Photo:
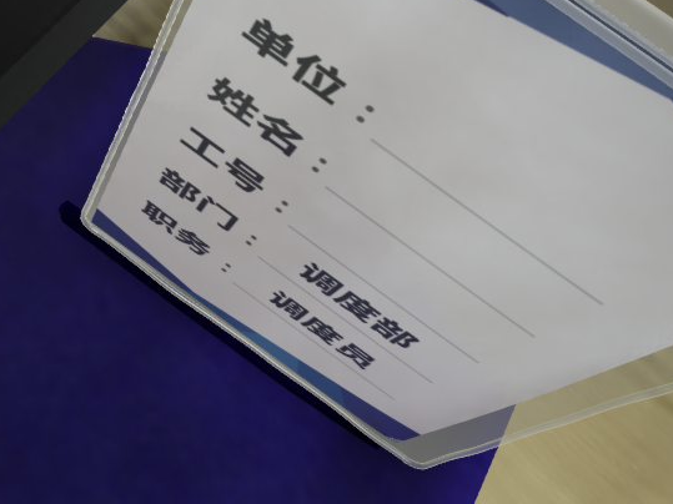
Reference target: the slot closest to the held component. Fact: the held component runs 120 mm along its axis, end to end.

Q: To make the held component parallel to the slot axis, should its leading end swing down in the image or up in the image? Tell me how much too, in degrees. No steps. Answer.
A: up, 1°
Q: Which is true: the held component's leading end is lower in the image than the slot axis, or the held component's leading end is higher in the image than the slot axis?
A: lower
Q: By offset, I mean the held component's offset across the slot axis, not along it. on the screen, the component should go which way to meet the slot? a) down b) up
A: b
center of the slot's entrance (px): [219, 325]
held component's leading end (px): [245, 344]
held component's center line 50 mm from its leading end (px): [366, 246]
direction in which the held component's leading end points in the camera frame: [-0.29, 0.44, 0.85]
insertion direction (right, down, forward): [-0.29, 0.43, 0.86]
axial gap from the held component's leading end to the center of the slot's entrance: 14 mm
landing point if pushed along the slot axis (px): [221, 362]
